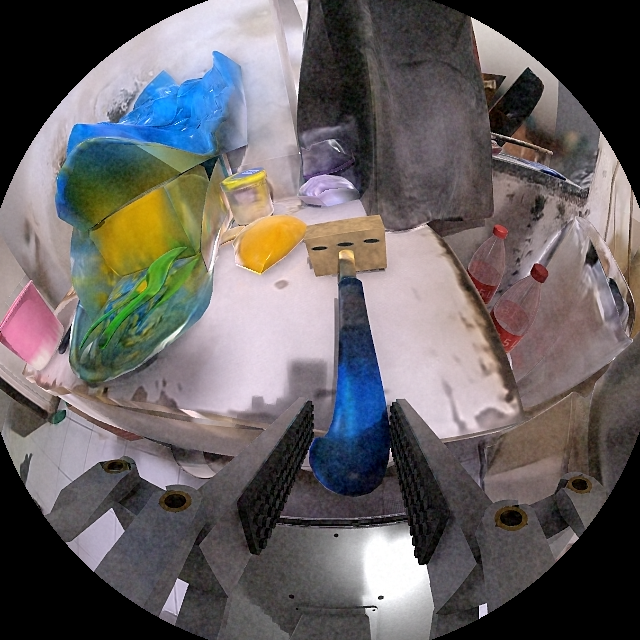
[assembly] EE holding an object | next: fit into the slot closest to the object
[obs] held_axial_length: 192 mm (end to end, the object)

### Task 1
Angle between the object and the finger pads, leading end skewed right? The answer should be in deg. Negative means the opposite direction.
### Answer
-3
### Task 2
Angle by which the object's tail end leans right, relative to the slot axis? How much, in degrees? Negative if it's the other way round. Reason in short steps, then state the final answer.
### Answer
Leading end at (346, 249)
50 mm back along its center line: (349, 282)
If it were straight, that would be at (348, 285)
The difference has a component of 0.9 px right
At about 1.31 px/mm, that's 0.9 / 1.31 = 0.7 mm
Its tail end leans asin(0.7 / 50) = 1° that way, so its leading end points left
=> 1
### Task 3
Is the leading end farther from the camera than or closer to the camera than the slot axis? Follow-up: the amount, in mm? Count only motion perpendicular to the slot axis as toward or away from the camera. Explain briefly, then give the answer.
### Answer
Leading end at (346, 249), slot at (345, 244)
Gap along the axis ≈ 2.4 mm
Pushed straight in, it lands at (345, 248)
Its miss has a component of 4.1 px farther from the camera
Scale that way ≈ 0.89 px/mm
Offset = 4.1 / 0.89 = 4.6 mm
=> 4.6 mm farther
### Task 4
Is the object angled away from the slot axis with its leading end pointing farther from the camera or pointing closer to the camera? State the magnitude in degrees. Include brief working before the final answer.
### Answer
Leading end at (346, 249)
50 mm back along its center line: (349, 282)
If it were straight, that would be at (348, 285)
The difference has a component of 2.7 px closer to the camera
At about 0.97 px/mm, that's 2.7 / 0.97 = 2.8 mm
Its tail end leans asin(2.8 / 50) = 3° that way, so its leading end points farther from the camera
=> 3° farther
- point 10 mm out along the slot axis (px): (345, 250)
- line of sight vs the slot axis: 32°
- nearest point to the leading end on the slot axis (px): (345, 245)
